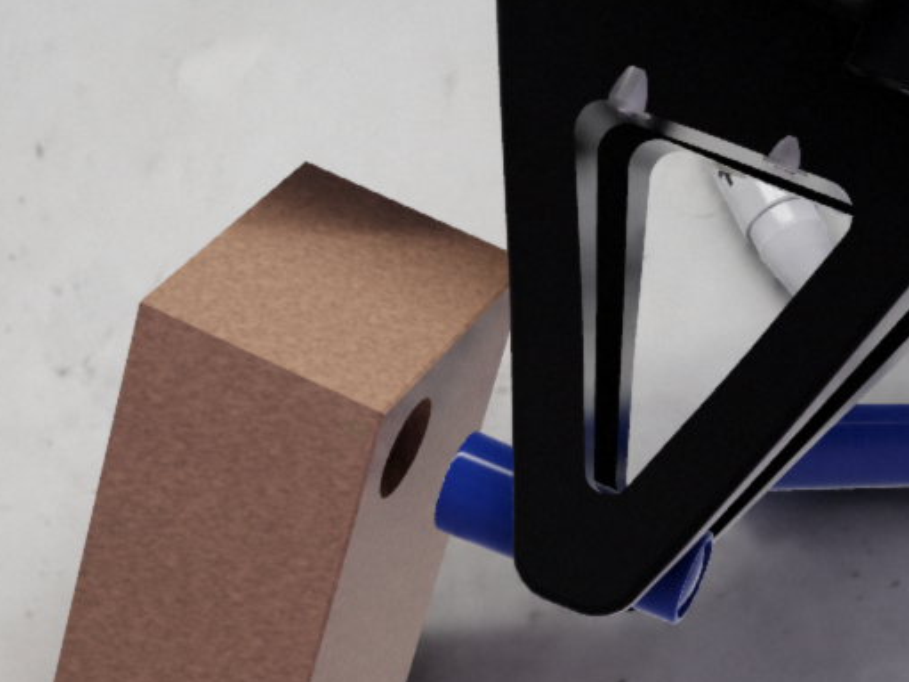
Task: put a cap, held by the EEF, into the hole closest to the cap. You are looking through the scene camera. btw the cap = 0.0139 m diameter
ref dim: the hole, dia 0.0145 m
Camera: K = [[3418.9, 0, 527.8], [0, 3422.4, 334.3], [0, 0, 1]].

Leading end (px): (457, 480)
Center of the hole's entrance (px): (405, 448)
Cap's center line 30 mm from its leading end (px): (665, 567)
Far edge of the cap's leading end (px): (468, 485)
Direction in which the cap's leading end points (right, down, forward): [-0.90, -0.36, 0.24]
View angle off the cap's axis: 76.0°
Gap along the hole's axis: 8.5 mm
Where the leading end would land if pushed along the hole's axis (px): (400, 453)
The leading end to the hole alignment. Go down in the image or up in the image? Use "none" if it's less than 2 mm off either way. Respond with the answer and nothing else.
none
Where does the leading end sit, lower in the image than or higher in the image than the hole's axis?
Lower
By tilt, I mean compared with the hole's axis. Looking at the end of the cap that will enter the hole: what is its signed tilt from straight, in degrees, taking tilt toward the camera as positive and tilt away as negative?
-1.7°
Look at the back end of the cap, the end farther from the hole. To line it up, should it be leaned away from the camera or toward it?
Away
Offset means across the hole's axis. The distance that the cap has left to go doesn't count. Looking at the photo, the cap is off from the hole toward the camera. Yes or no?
Yes
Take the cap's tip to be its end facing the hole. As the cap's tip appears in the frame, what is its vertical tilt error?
Tip tilted down
